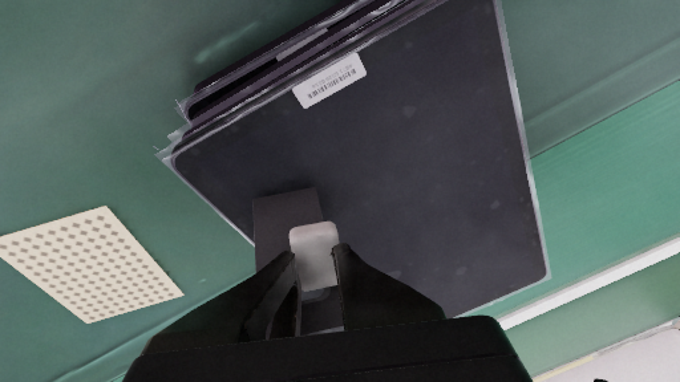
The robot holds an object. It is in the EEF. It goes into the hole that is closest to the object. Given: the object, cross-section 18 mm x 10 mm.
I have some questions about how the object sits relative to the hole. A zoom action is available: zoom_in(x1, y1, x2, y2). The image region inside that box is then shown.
zoom_in(210, 150, 420, 360)
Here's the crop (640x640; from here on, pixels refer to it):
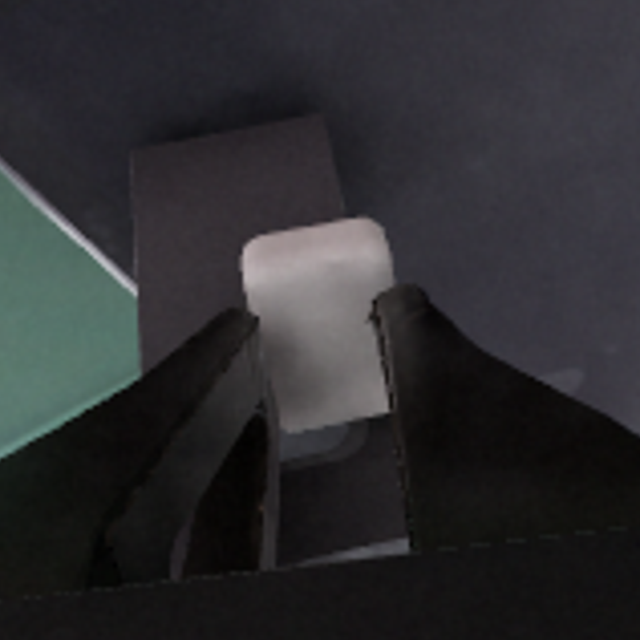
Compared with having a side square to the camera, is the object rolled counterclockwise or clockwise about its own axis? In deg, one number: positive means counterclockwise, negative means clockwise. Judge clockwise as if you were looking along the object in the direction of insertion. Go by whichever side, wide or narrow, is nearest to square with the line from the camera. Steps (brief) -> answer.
Across its leading end, its midline runs from (275, 420) to (404, 394)
Square to the camera, that would run from (275, 419) to (404, 395)
So it's rolled about 1° counterclockwise
So: 1
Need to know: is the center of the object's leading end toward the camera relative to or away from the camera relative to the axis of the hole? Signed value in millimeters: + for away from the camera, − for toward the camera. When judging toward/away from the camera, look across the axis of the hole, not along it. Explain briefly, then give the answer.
Leading end at (340, 407), hole at (264, 417)
Gap along the axis ≈ 2.3 mm
Pushed straight in, it lands at (342, 416)
Its miss has a component of 20.4 px toward the camera
Scale that way ≈ 6.46 px/mm
Offset = 20.4 / 6.46 = 3.2 mm
So: -3.2
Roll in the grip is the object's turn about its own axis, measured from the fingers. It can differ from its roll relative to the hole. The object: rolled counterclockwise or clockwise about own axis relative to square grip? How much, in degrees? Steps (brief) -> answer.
Across its leading end, its midline runs from (275, 420) to (404, 394)
Square in the fingers, that would run from (275, 415) to (405, 399)
So it's rolled about 7° counterclockwise
So: Counterclockwise, 7°
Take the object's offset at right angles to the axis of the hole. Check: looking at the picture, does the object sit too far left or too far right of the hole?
Too far right
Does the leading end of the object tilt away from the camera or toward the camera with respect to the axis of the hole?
Toward
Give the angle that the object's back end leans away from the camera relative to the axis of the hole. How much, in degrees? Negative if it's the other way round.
18
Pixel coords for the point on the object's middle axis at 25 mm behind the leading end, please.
(313, 244)
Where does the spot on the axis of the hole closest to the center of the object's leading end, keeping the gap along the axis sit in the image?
(261, 408)
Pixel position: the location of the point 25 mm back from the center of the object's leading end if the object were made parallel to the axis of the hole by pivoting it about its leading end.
(315, 288)
